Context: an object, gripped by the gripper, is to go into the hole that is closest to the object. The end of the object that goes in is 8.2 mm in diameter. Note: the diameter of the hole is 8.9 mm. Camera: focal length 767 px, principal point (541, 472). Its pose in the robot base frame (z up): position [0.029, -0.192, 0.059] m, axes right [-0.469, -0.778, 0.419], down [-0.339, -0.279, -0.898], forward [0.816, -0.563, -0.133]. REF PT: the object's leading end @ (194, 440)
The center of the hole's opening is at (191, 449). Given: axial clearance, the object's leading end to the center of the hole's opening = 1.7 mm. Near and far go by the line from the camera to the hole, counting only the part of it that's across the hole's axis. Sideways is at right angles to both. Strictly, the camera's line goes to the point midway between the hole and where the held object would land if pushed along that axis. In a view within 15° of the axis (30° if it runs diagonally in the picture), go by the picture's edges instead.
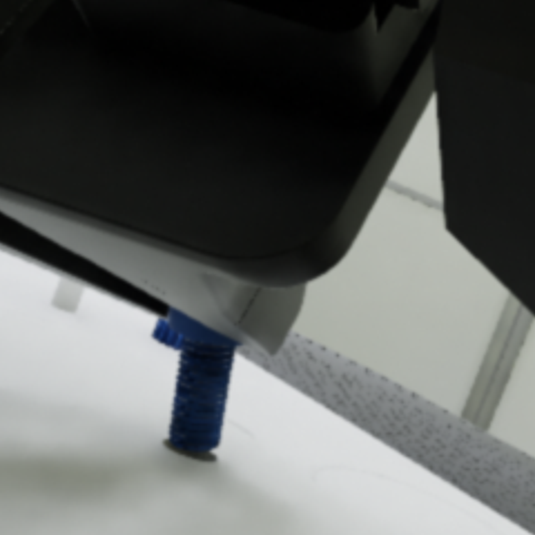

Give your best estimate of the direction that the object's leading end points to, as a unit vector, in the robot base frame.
[0.16, -0.22, -0.96]
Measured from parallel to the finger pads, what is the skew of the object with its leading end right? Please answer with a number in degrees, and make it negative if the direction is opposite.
-2
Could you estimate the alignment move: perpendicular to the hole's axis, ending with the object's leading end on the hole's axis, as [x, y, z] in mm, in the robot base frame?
[0.0, 0.0, 0.0]
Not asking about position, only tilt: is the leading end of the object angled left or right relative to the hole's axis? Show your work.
Leading end at (194, 440)
10 mm back along its center line: (202, 387)
If it were straight, that would be at (215, 387)
The difference has a component of 12.0 px left
At about 6.49 px/mm, that's 12.0 / 6.49 = 1.8 mm
Its back end leans asin(1.8 / 10) = 10° that way, so its leading end points right
So: right
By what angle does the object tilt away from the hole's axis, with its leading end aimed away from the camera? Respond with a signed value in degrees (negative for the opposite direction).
12
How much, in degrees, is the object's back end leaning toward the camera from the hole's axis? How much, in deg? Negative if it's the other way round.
12
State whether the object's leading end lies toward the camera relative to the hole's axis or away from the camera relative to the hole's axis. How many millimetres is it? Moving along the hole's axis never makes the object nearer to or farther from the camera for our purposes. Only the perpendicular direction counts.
0.0 mm
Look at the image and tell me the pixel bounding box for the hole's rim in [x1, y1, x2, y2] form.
[163, 438, 217, 461]
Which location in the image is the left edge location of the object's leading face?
(168, 436)
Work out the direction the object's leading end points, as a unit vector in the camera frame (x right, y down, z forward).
[-0.31, 0.87, 0.38]
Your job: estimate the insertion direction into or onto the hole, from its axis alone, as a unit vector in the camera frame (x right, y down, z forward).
[-0.42, 0.90, 0.13]
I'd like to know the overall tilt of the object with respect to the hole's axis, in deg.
16 degrees
